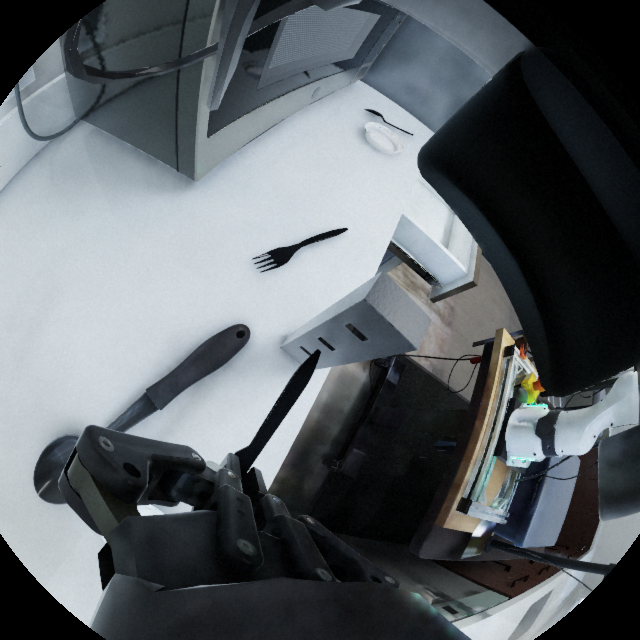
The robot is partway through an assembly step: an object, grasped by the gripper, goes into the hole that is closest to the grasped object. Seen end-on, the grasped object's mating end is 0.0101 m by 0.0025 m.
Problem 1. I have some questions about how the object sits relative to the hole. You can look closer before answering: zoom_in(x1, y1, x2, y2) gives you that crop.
zoom_in(260, 320, 360, 420)
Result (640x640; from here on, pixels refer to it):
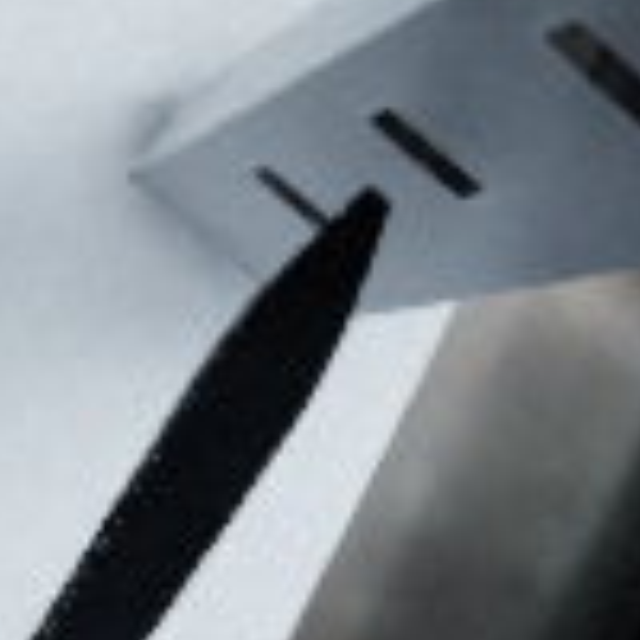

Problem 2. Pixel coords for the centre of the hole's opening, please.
[425, 154]

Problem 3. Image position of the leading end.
[378, 195]

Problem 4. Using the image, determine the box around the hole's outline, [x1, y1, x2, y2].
[364, 107, 487, 199]

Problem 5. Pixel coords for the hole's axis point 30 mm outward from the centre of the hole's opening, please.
[280, 357]

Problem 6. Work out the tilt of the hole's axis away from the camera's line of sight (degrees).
69

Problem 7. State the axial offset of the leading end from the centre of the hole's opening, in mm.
5.1

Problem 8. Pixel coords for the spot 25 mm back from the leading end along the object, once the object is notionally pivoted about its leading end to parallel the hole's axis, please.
[259, 360]

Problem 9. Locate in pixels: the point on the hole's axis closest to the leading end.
[401, 187]

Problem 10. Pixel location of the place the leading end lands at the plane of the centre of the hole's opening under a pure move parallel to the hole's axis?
[401, 163]

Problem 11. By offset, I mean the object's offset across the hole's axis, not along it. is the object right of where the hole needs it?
no

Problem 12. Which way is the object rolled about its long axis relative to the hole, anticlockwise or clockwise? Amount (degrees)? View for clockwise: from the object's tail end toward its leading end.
Unclear from this view: somewhere between 43° clockwise and 6° clockwise. I'd look again from closer, or from another side.

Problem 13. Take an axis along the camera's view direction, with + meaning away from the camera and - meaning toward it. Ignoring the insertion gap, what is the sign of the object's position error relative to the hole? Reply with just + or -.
+

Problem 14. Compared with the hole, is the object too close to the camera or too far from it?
Too far

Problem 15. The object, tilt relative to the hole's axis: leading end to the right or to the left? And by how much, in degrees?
3° left

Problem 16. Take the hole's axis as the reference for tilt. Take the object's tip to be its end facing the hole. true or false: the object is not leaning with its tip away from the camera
false

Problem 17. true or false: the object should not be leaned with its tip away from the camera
true
